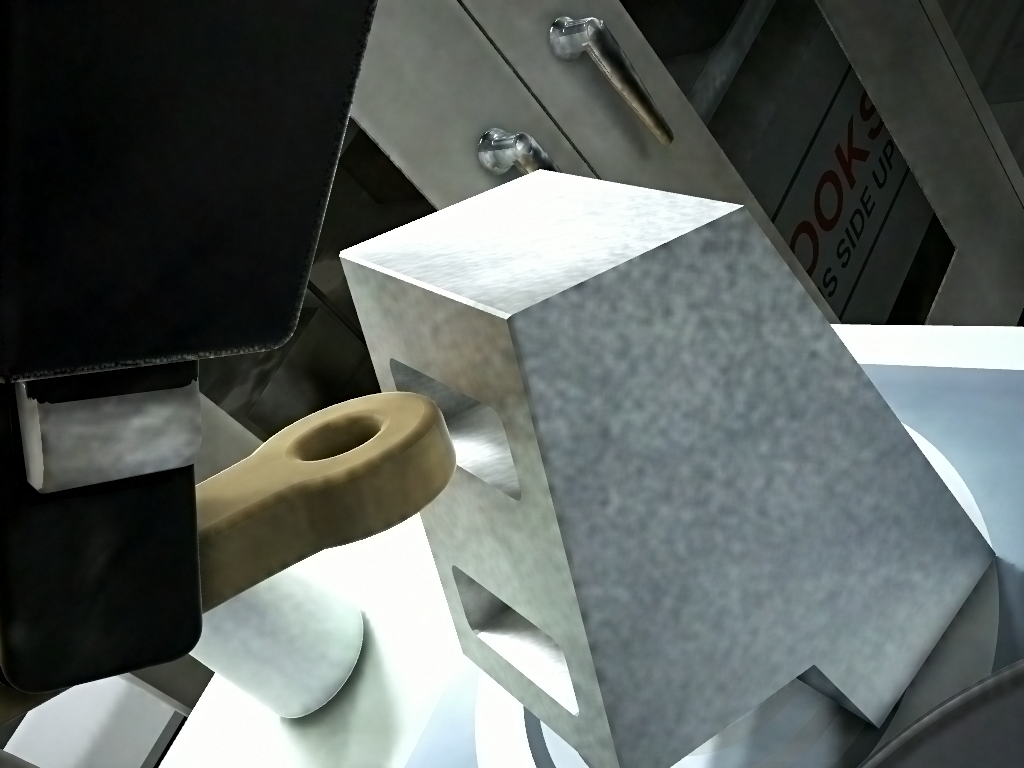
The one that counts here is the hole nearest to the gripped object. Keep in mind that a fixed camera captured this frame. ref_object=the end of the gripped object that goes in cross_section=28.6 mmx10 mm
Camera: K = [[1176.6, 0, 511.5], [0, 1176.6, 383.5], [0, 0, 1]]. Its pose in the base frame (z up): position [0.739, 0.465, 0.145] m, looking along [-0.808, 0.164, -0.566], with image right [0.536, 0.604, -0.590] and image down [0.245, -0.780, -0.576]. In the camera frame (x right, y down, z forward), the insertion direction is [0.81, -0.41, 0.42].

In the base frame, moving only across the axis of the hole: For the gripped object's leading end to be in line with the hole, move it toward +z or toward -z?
-z
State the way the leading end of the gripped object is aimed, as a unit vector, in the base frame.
[-0.01, 0.89, -0.46]
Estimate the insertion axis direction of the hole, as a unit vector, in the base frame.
[0.00, 0.88, -0.48]
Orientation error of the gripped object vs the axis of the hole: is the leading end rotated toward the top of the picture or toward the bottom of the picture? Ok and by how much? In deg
1 deg up
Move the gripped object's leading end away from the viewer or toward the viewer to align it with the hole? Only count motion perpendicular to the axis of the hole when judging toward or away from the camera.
away
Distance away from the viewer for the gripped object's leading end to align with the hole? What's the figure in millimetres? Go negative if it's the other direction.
+2.7
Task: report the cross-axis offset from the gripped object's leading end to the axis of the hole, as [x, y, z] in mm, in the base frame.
[-1.7, -1.3, -2.3]
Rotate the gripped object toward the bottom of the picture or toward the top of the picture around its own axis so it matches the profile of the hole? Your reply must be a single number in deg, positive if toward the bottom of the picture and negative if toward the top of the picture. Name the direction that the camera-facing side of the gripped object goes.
+5
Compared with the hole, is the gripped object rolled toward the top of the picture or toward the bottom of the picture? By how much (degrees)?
5 deg up
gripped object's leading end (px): (436, 421)
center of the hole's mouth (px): (451, 425)
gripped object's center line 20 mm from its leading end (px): (314, 485)
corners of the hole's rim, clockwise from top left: (386, 354), (500, 412), (524, 505), (411, 436)
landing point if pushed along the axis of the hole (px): (452, 413)
